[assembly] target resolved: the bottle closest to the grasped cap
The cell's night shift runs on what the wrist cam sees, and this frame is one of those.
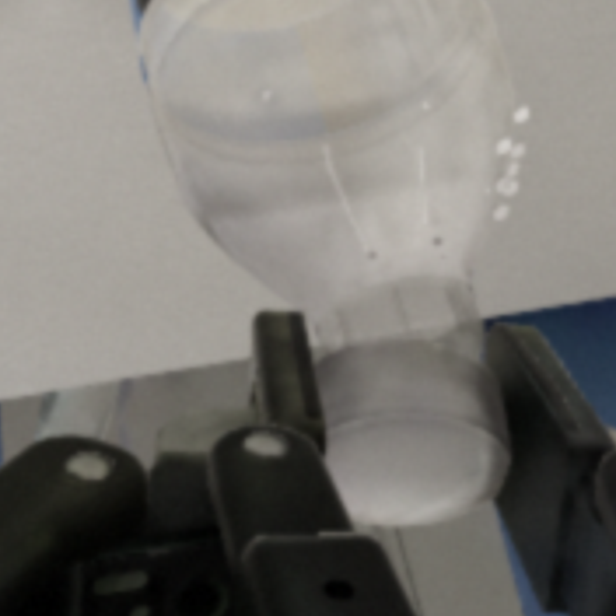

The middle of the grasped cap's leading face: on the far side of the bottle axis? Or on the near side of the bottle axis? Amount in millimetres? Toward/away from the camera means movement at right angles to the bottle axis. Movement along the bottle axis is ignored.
5 mm to the near side

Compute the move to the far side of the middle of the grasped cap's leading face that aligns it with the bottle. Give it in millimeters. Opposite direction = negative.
5

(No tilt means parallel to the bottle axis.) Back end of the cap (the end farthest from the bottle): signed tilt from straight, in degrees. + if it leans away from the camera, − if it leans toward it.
-12°

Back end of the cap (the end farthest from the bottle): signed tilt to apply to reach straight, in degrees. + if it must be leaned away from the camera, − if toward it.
12°

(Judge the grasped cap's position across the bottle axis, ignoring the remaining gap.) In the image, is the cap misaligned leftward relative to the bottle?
Yes
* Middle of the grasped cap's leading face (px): [393, 398]
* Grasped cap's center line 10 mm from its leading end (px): [400, 462]
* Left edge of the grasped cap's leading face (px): [290, 411]
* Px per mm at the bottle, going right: 6.8
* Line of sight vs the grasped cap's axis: 57°
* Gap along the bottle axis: 5 mm
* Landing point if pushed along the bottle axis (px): [383, 363]
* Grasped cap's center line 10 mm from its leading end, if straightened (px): [413, 466]
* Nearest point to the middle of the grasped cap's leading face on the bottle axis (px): [421, 404]
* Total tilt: 15°
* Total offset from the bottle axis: 6 mm
